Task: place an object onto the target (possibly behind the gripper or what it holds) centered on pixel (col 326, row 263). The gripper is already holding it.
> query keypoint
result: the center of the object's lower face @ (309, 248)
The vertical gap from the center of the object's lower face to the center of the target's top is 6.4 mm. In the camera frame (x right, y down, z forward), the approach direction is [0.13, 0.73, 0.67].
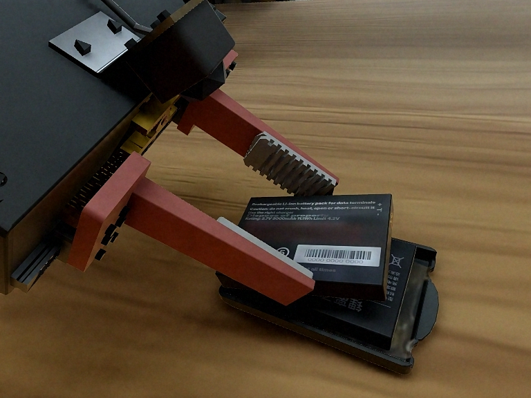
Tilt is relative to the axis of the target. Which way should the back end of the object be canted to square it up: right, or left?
It should be canted right.

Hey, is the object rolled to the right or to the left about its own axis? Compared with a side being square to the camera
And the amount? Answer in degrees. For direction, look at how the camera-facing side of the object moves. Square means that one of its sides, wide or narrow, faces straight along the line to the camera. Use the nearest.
27° left

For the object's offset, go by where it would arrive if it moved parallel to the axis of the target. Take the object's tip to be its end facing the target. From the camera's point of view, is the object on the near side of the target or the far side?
The far side.

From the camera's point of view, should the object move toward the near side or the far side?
Toward the near side.

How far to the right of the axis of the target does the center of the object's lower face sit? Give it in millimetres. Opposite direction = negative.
-7.0

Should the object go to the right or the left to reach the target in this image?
The right

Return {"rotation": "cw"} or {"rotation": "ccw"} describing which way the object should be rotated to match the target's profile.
{"rotation": "cw"}

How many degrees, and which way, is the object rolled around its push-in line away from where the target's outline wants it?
9° counterclockwise.
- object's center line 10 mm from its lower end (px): (304, 233)
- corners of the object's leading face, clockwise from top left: (256, 211), (394, 209), (385, 302), (222, 288)
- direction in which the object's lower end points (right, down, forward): [0.30, 0.74, 0.61]
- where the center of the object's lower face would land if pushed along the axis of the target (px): (310, 257)
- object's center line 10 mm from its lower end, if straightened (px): (308, 233)
